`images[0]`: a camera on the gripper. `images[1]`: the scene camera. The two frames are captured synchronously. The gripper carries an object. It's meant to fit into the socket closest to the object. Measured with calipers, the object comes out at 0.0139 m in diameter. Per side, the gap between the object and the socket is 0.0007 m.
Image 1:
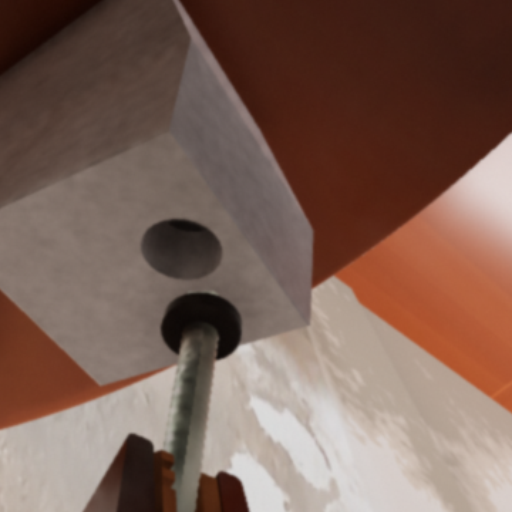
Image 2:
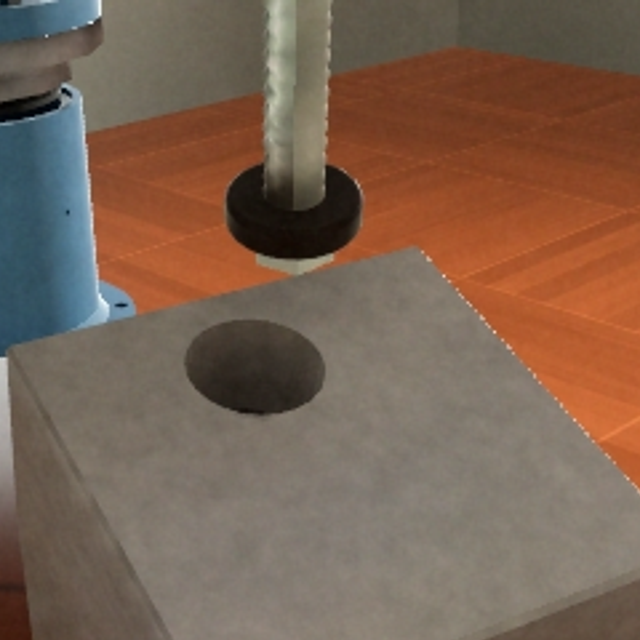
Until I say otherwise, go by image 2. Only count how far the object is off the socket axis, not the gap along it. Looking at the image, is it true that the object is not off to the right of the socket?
No
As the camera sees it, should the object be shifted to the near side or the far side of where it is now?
the near side
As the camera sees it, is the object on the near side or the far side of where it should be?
the far side
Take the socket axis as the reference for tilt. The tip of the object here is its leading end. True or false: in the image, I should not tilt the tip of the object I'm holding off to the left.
False
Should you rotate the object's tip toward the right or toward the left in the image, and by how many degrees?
Toward the left, 6°
